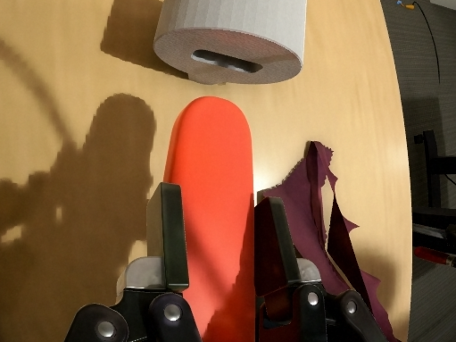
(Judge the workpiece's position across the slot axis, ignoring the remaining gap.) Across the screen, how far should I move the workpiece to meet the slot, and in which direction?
3.3 mm to the right
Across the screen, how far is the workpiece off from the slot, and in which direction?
3.3 mm to the left
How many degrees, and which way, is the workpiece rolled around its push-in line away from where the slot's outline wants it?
6° clockwise.
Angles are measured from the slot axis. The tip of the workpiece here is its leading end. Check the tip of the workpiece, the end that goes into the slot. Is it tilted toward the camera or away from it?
Away from it
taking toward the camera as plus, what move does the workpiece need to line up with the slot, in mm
-17.4 mm
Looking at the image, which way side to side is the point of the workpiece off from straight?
Left
